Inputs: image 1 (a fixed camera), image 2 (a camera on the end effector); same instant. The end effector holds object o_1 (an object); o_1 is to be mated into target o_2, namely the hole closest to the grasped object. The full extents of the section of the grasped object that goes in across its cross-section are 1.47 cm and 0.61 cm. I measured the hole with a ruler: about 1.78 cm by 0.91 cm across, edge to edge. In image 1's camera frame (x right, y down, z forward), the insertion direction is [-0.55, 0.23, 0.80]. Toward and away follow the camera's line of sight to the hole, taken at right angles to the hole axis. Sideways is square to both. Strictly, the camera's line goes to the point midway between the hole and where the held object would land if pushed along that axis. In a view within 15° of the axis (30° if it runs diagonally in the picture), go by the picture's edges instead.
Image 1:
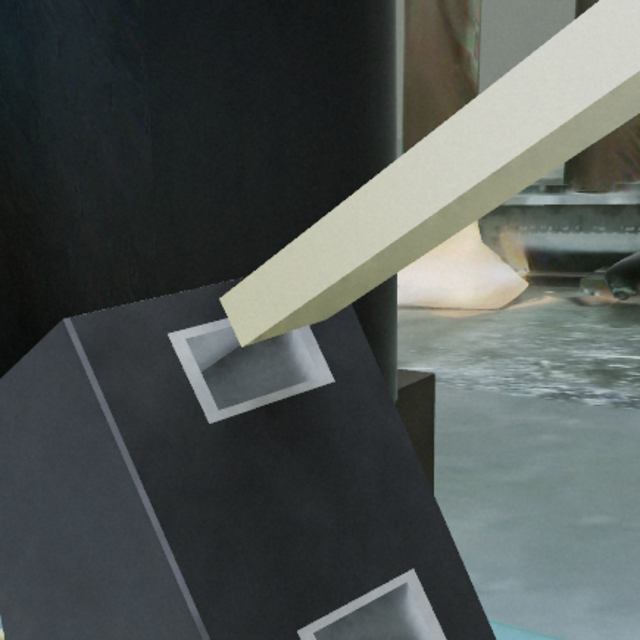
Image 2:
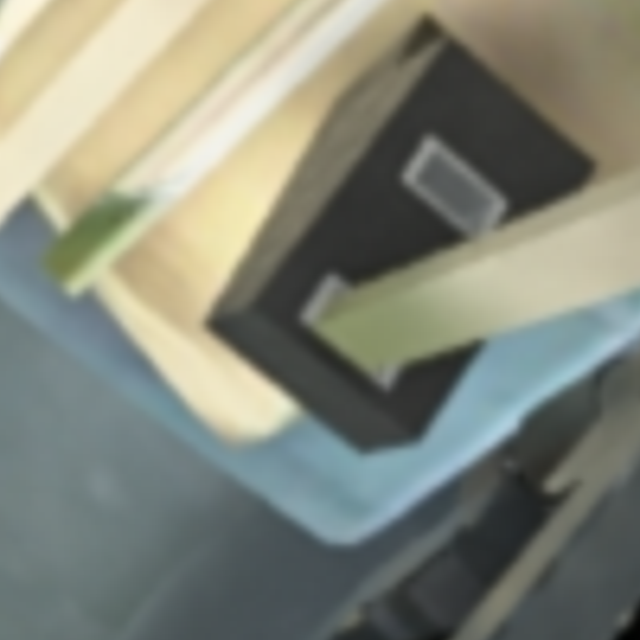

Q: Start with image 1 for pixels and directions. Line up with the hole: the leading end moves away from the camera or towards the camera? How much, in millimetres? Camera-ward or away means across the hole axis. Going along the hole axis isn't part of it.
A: towards, 3 mm
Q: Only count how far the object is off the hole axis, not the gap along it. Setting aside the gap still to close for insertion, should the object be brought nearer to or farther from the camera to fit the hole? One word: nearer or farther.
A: nearer
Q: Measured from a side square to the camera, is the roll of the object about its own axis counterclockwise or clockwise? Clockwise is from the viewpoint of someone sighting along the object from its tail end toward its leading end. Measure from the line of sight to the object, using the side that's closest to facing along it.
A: clockwise
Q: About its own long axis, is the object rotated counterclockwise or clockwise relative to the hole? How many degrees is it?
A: counterclockwise, 1°
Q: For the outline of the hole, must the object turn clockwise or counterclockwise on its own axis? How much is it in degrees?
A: clockwise, 1°
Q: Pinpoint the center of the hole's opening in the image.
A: (255, 358)
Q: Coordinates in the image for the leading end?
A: (273, 310)
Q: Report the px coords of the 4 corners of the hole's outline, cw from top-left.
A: (185, 338), (291, 310), (320, 377), (216, 411)
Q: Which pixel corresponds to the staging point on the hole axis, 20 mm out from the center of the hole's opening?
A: (366, 285)
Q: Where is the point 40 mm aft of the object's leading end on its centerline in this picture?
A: (543, 117)
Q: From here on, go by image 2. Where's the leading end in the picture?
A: (346, 337)
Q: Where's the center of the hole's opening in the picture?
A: (358, 330)
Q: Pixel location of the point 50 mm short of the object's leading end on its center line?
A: (463, 295)
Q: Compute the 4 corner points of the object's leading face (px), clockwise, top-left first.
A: (324, 301), (384, 348), (368, 372), (308, 326)
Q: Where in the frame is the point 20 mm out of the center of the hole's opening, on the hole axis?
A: (401, 315)
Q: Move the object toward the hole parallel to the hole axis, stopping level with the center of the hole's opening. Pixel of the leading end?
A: (338, 340)
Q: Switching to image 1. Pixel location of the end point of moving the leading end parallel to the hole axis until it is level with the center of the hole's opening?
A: (254, 323)
